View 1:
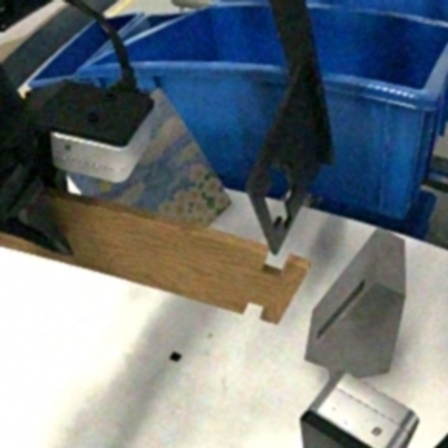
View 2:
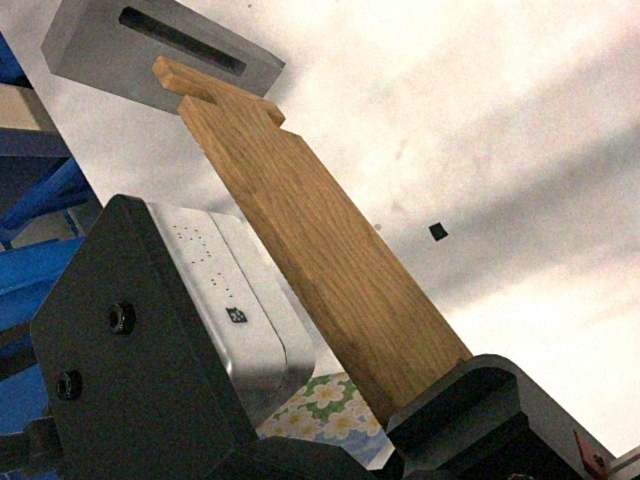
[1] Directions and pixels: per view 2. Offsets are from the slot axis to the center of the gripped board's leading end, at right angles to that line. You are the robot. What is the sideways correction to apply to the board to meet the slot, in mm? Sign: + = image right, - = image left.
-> -1 mm

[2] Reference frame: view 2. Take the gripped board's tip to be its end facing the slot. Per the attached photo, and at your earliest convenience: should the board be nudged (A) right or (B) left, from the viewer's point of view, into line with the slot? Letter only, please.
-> B

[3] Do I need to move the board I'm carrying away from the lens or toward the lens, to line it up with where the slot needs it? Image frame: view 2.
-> I need to move it toward the lens.

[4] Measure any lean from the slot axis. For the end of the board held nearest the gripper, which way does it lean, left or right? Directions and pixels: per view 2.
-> right

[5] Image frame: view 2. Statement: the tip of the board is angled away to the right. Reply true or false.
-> false

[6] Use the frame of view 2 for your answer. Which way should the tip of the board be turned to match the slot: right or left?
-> Right

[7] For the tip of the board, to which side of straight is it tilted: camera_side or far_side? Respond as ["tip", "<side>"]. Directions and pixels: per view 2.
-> ["tip", "camera_side"]

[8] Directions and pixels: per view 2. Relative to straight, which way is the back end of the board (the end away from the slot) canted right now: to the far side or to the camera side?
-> Far side

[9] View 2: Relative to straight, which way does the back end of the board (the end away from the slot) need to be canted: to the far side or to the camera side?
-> Camera side
